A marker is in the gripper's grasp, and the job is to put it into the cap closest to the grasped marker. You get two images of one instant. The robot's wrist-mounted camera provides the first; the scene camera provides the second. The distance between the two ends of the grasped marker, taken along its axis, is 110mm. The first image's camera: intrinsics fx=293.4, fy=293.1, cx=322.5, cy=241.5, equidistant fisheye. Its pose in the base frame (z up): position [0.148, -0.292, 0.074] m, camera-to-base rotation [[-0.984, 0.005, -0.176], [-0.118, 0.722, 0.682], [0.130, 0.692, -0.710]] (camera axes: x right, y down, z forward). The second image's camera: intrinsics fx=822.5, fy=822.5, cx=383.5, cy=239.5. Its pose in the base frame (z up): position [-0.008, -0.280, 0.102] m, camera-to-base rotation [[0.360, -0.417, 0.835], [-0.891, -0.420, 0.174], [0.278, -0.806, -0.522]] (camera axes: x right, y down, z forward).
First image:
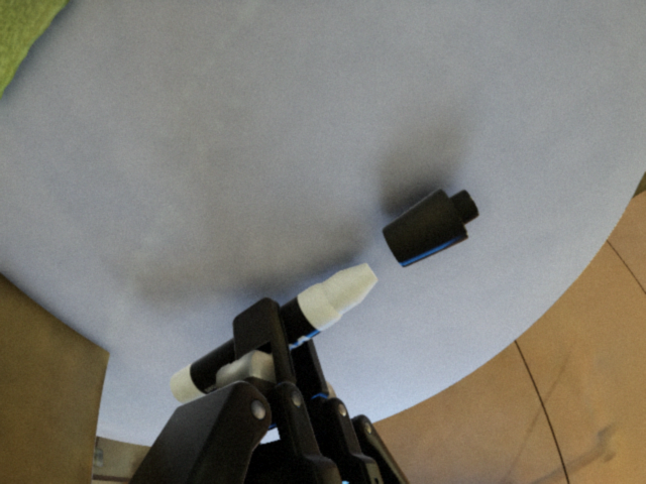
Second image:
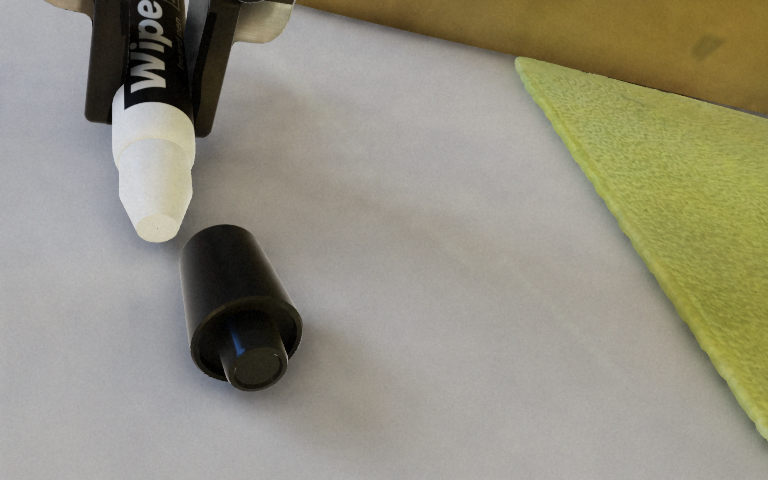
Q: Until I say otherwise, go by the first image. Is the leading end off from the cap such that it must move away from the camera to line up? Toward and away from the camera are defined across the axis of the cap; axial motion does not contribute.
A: no
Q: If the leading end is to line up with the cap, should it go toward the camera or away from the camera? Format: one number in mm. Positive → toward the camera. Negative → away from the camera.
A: 9.0
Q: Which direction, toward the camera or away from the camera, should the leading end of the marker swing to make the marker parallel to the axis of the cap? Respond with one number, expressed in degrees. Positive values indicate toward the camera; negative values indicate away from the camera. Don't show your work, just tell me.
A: 12
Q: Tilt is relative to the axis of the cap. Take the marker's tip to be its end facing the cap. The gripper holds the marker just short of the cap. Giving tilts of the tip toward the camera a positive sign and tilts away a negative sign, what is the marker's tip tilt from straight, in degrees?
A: -12°
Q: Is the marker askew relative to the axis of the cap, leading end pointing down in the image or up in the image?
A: up
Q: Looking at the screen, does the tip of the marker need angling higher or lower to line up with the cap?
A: Lower
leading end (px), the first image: (372, 271)
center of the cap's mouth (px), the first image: (394, 247)
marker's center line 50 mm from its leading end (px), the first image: (269, 338)
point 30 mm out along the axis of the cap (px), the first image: (322, 286)
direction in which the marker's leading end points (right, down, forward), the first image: [0.81, -0.57, -0.13]
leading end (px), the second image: (157, 228)
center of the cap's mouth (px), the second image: (220, 257)
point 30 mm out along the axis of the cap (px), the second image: (192, 174)
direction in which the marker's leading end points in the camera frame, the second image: [0.20, 0.73, -0.65]
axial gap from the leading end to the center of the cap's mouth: 13.2 mm
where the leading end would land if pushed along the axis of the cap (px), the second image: (167, 269)
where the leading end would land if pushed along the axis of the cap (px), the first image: (402, 255)
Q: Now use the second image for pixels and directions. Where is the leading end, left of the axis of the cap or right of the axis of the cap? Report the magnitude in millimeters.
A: left, 9.7 mm
